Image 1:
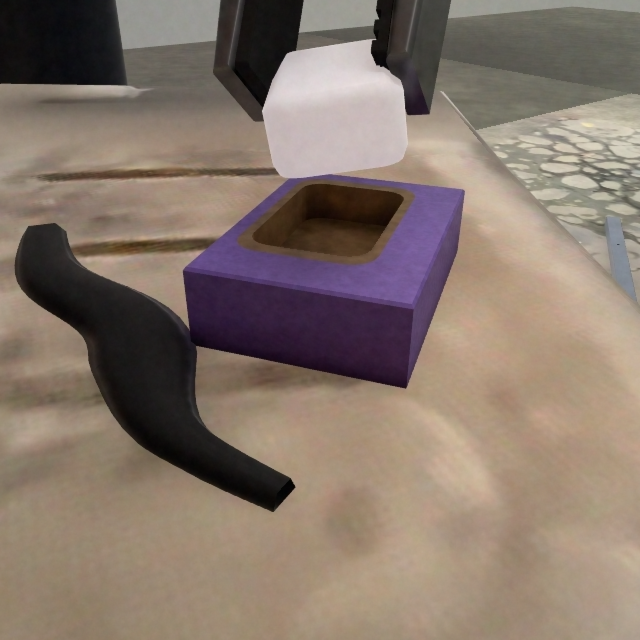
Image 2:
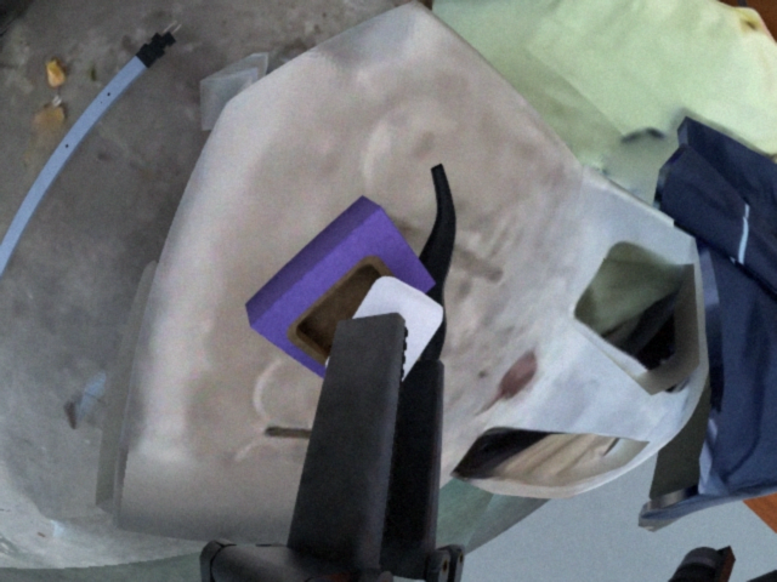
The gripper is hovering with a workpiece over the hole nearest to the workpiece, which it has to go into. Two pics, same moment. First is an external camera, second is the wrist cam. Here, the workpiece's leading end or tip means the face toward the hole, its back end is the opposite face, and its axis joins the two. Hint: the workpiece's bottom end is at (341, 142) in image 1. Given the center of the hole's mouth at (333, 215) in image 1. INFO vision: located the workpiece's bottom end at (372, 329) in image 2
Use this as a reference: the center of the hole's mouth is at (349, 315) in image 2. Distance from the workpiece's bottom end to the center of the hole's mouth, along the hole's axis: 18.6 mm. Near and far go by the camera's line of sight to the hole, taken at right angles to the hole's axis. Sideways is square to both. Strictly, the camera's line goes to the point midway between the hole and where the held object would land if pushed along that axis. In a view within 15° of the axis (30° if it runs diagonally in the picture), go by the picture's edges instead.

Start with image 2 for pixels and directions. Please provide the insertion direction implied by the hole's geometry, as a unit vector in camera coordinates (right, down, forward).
[-0.44, -0.46, 0.77]

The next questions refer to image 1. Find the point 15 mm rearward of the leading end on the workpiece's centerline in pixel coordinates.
(331, 69)

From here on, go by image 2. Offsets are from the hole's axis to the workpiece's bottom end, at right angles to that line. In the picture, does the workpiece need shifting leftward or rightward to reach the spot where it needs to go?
It needs shifting leftward.

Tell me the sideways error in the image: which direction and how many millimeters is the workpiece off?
Right, 3.9 mm

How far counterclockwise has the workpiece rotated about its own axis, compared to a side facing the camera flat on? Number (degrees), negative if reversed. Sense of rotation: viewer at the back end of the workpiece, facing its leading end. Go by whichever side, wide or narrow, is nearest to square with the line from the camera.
17

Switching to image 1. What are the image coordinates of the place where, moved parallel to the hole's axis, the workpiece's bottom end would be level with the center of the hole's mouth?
(339, 223)

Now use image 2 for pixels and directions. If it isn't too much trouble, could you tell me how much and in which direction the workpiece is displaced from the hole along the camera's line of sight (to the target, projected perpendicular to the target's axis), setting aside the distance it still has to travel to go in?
3.5 mm toward the camera

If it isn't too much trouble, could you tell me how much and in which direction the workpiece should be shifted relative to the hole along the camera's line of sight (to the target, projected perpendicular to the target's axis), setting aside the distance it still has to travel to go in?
3.5 mm away from the camera

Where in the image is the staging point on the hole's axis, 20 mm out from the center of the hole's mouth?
(369, 343)

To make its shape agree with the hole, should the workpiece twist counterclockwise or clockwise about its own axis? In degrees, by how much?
Clockwise, 17 degrees

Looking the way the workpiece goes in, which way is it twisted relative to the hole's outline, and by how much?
Counterclockwise, 17°

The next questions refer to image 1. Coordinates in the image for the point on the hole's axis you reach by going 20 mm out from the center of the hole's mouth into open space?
(334, 129)

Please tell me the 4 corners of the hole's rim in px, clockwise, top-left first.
(244, 241), (308, 181), (408, 193), (365, 259)

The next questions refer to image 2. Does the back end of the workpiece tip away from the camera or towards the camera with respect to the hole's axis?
Away

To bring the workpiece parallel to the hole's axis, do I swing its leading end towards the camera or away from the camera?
Away

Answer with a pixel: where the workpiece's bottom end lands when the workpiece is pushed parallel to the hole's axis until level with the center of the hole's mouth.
(353, 303)

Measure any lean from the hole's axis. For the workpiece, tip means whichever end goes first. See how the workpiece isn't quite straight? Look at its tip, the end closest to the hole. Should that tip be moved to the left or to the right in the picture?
Right

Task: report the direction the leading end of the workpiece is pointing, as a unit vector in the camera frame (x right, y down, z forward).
[-0.58, -0.45, 0.68]
